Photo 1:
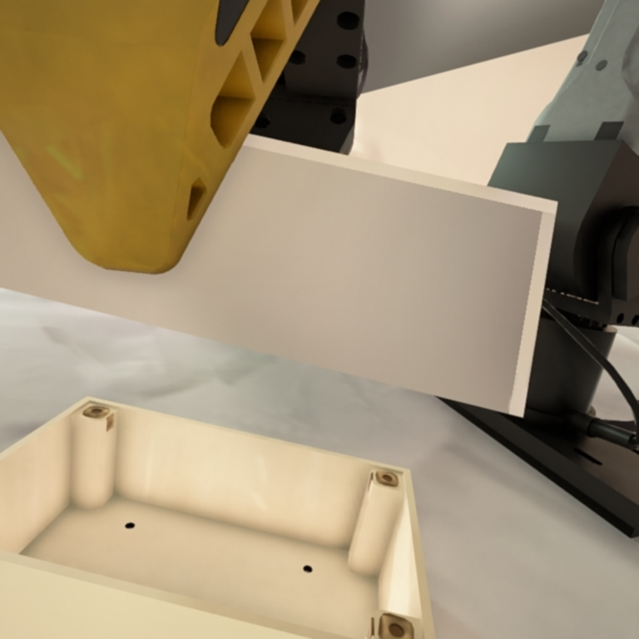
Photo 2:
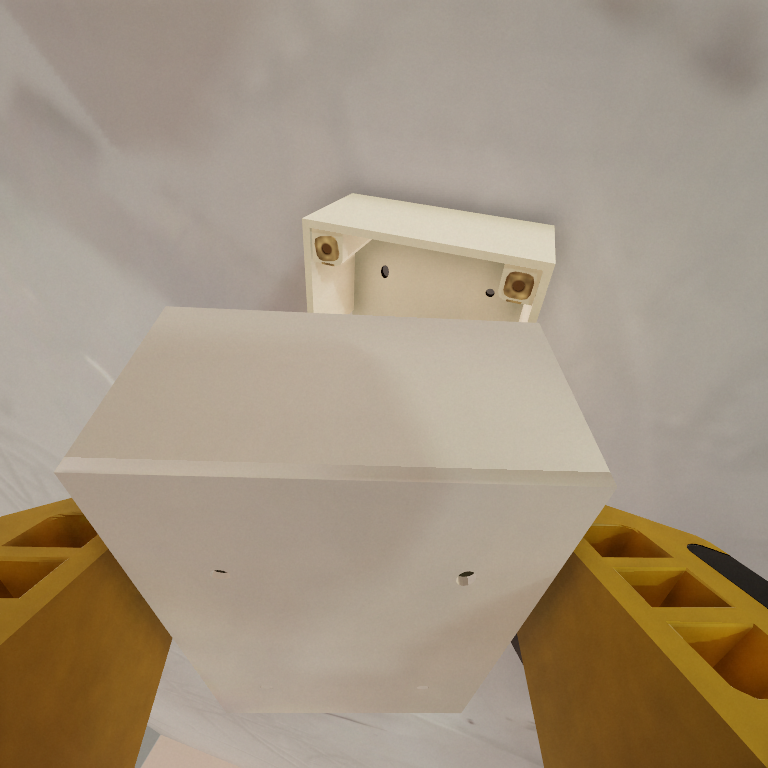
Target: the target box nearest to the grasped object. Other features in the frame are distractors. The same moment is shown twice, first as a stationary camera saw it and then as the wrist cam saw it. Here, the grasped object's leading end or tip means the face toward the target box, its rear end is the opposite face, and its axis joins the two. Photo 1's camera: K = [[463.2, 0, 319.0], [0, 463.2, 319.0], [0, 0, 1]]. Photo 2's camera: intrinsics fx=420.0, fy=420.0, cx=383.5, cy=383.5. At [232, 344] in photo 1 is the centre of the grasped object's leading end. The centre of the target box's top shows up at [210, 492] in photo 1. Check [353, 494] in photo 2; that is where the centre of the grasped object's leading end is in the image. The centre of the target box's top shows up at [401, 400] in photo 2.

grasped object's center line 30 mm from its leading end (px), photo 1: [264, 223]
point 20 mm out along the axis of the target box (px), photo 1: [221, 423]
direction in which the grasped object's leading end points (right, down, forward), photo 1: [-0.24, 0.97, -0.09]
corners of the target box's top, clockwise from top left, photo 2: [300, 217], [557, 263], [469, 526], [316, 476]
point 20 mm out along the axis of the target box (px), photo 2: [382, 440]
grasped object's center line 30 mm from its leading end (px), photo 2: [346, 614]
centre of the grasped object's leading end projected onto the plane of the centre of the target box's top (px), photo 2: [398, 400]
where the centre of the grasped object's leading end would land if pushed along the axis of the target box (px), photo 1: [210, 494]
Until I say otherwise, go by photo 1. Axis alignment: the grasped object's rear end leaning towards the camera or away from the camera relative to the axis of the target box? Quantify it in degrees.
away, 18.7°
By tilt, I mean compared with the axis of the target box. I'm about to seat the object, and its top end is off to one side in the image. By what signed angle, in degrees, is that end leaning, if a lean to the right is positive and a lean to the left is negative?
6.3°
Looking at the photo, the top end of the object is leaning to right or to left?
right
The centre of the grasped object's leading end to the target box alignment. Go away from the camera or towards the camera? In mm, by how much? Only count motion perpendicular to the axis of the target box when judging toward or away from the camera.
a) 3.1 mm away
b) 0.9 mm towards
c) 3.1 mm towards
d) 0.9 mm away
d
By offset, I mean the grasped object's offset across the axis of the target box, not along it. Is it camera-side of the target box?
Yes.
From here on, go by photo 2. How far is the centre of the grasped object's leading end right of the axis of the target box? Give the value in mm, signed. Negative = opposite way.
-0.8
